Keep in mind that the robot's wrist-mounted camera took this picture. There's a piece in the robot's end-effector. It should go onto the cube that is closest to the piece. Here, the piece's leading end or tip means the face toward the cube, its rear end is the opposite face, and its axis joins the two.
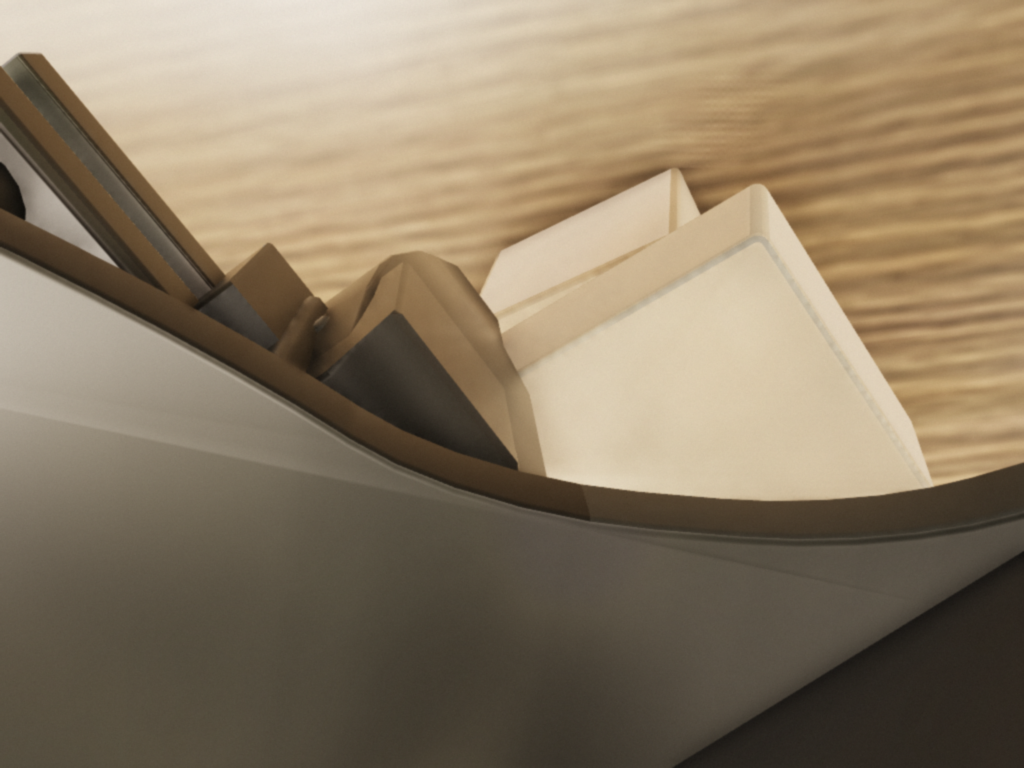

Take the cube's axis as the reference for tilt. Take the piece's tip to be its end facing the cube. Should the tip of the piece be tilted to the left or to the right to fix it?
The tip should be tilted to the left.

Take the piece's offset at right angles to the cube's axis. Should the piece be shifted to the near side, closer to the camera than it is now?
No

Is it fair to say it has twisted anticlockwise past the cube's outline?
Yes

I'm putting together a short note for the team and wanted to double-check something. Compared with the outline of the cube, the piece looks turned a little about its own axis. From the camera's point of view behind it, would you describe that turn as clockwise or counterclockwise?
Counterclockwise

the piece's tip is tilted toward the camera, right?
yes

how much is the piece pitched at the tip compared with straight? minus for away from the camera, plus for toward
+2°

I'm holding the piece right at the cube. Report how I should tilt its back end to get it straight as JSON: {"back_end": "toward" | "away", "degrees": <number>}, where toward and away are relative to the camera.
{"back_end": "toward", "degrees": 2}

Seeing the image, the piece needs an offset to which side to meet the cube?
The right
